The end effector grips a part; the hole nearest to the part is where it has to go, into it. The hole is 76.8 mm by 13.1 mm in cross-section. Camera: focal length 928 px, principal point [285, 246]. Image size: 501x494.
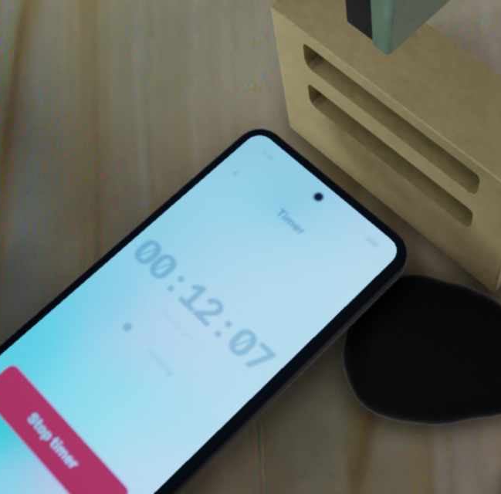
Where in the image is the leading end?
[336, 188]
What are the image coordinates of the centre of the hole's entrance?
[386, 154]
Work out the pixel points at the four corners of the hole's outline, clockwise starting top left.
[307, 82], [473, 212], [470, 230], [310, 103]
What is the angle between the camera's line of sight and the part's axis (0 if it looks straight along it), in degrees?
70
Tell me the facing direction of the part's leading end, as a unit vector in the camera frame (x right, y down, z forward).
[0.71, -0.66, 0.27]
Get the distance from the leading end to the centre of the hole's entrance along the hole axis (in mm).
21.5
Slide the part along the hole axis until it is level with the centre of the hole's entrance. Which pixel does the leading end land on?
[379, 148]
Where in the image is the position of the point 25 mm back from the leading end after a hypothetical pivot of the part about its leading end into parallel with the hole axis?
[284, 236]
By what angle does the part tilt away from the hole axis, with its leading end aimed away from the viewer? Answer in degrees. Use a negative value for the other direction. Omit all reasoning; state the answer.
1
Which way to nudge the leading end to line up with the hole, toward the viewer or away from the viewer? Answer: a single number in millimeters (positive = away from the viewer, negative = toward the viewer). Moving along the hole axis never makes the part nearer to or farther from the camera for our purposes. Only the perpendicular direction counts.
-1.5
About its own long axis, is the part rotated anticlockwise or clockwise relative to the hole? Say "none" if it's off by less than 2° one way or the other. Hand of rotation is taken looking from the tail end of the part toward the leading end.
none
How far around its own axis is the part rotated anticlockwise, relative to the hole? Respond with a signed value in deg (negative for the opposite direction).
-1
